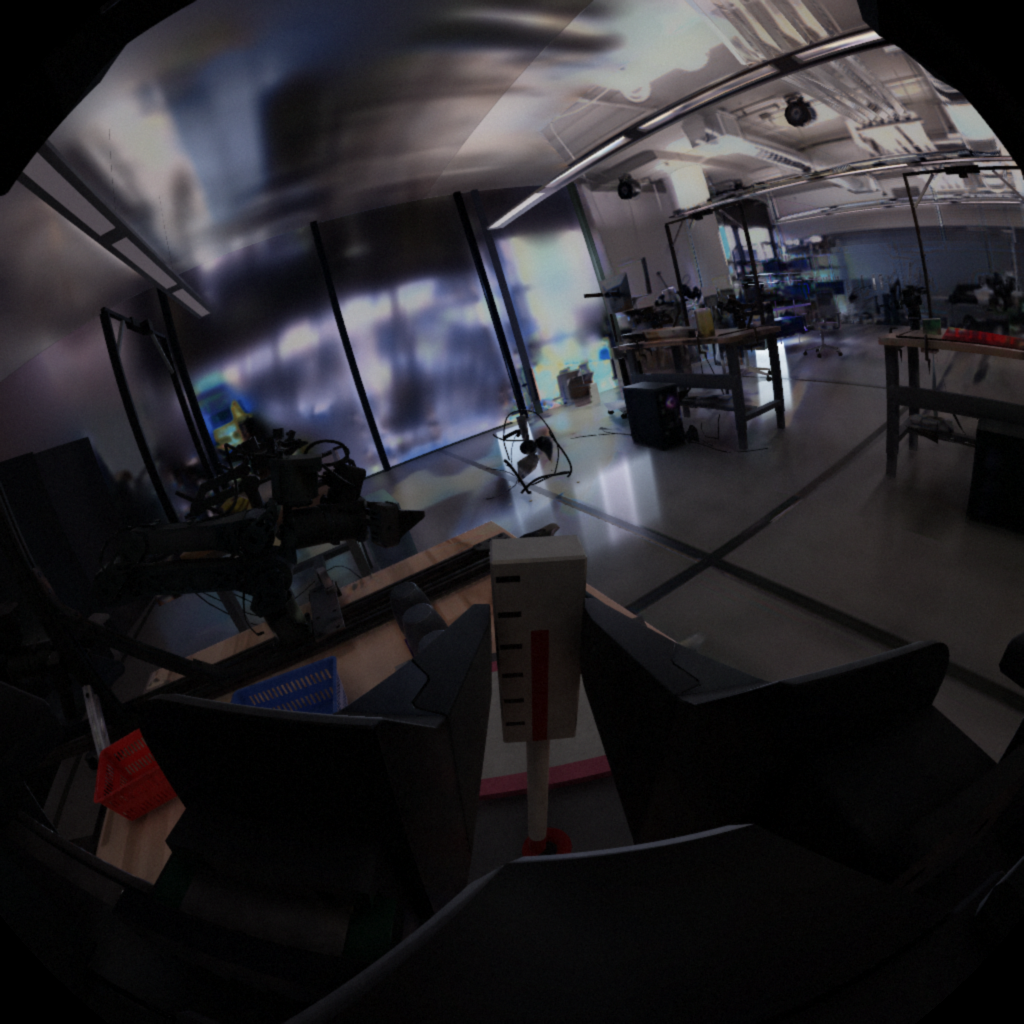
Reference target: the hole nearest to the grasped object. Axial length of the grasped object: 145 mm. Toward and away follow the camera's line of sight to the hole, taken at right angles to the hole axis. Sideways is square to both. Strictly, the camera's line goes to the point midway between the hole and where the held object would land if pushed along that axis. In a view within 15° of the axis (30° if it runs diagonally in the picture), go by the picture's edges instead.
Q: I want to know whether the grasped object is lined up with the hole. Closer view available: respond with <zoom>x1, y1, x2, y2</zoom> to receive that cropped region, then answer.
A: <zoom>480, 810, 580, 910</zoom>
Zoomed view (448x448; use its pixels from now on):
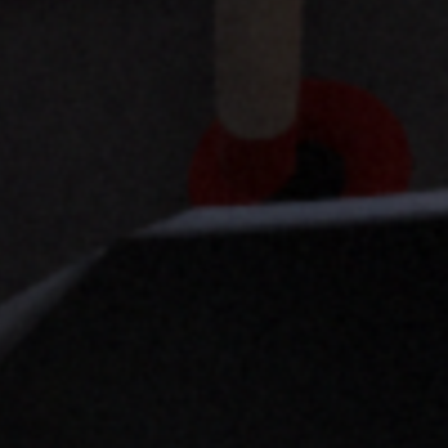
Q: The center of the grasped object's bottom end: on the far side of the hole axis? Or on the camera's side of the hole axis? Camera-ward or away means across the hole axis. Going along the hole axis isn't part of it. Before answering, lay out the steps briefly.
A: Leading end at [256, 180], hole at [298, 172]
Gap along the axis ≈ 6.8 mm
Pushed straight in, it lands at [272, 205]
Its miss has a component of 17.2 px towards the camera
Scale that way ≈ 8.65 px/mm
Offset = 17.2 / 8.65 = 2.0 mm
Answer: Camera's side
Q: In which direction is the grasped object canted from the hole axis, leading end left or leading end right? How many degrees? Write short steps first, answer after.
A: Leading end at [256, 180]
30 mm back along its center line: [258, 42]
If it were straight, that would be at [177, 51]
The difference has a component of 74.3 px right
At about 11.95 px/mm, that's 74.3 / 11.95 = 6.2 mm
Its top leans asin(6.2 / 30) = 12° that way, so its leading end points left
Answer: 12° left
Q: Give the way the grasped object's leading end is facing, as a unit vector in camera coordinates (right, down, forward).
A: [0.04, 0.92, 0.38]
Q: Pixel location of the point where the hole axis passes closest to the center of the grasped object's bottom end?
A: [284, 147]
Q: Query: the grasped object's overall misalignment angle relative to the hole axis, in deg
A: 13
